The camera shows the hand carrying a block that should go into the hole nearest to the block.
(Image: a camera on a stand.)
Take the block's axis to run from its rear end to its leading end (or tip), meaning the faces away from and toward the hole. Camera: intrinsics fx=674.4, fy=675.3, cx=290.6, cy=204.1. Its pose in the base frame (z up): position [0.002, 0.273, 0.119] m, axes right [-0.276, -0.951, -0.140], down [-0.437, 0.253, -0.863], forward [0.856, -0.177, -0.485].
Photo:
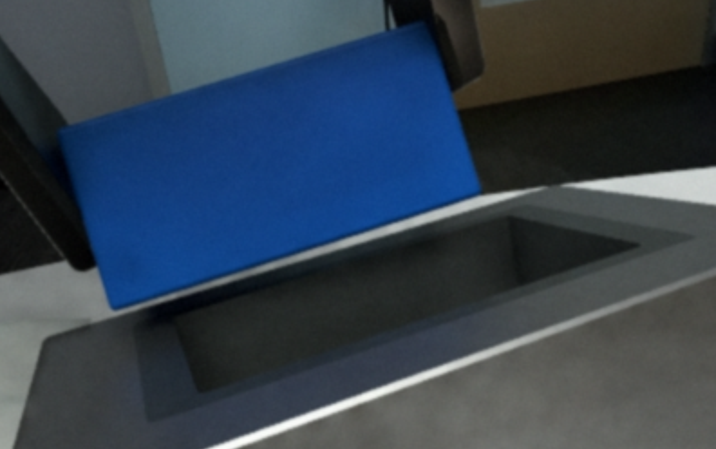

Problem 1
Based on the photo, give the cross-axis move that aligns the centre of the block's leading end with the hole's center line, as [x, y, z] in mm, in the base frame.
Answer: [-16.2, -9.6, 5.7]
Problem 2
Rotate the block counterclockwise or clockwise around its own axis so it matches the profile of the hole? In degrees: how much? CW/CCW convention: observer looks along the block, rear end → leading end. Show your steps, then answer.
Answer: Across its leading end, its midline runs from [128, 301] to [456, 197]
Matched to the hole, that would run from [125, 304] to [446, 198]
So it's rolled about 10° clockwise
Answer: counterclockwise, 10°
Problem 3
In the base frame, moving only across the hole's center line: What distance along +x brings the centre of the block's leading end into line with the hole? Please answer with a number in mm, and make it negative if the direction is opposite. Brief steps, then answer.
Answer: Move right ≈ 13.3 mm, along [-0.22, -0.97, 0.08]
Move farther from the camera ≈ -14.5 mm, along [0.92, -0.23, -0.33]
x: 13.3 × -0.22 + -14.5 × 0.92 = -16.3 mm
Answer: -16.3
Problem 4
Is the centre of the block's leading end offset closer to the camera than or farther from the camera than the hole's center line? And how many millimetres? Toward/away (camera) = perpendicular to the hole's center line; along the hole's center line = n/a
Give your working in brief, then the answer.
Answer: Leading end at [295, 248], hole at [388, 284]
Gap along the axis ≈ 4.9 mm
Pushed straight in, it lands at [301, 275]
Its miss has a component of 26.5 px farther from the camera
Scale that way ≈ 1.83 px/mm
Offset = 26.5 / 1.83 = 14.5 mm
Answer: farther, 14.5 mm
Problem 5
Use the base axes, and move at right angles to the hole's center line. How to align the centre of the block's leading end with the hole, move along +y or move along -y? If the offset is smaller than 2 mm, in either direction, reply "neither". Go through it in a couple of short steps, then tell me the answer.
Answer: Move right ≈ 13.3 mm, along [-0.22, -0.97, 0.08]
Move farther from the camera ≈ -14.5 mm, along [0.92, -0.23, -0.33]
y: 13.3 × -0.97 + -14.5 × -0.23 = -9.6 mm
Answer: -y
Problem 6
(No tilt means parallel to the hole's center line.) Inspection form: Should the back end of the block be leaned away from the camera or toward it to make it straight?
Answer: The back end should be leaned 10° toward the camera.
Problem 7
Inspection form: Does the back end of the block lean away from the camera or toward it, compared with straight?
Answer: The back end leans 10° away from the camera.
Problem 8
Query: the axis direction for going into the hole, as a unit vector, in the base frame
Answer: [-0.33, 0.00, -0.94]
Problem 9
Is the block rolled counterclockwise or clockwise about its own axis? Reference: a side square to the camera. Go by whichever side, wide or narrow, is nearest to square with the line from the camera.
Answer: counterclockwise
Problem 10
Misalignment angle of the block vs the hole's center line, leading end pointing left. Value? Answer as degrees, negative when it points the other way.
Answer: -5
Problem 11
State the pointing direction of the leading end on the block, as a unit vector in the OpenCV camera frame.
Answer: [0.30, 0.95, 0.00]
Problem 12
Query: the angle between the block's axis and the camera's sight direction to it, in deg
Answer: 86°
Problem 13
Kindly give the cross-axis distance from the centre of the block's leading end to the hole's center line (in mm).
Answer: 19.7 mm
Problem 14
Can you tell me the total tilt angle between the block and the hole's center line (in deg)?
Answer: 11°
